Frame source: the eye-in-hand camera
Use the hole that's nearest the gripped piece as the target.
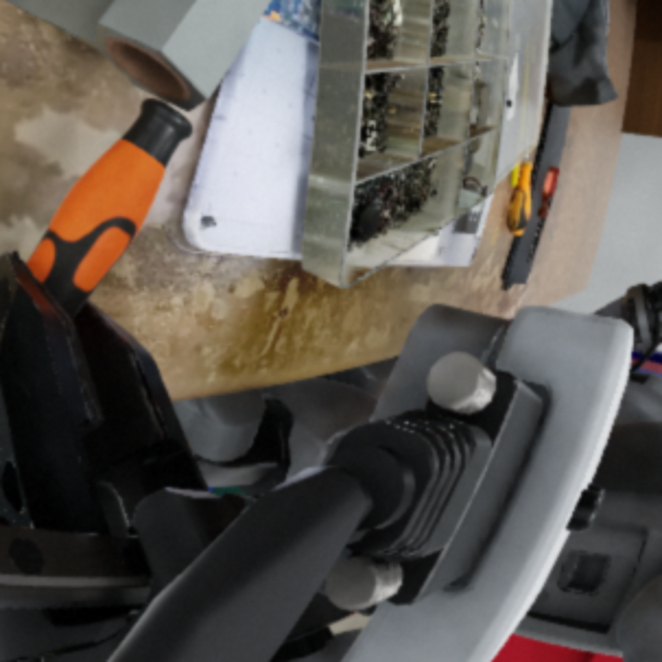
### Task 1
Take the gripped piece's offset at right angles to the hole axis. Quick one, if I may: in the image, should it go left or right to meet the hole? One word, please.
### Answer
left
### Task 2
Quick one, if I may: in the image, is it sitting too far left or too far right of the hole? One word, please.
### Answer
right
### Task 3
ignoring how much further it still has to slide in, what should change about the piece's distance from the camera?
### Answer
make it closer
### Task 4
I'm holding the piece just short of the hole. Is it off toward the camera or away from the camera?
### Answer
It's off away from the camera.
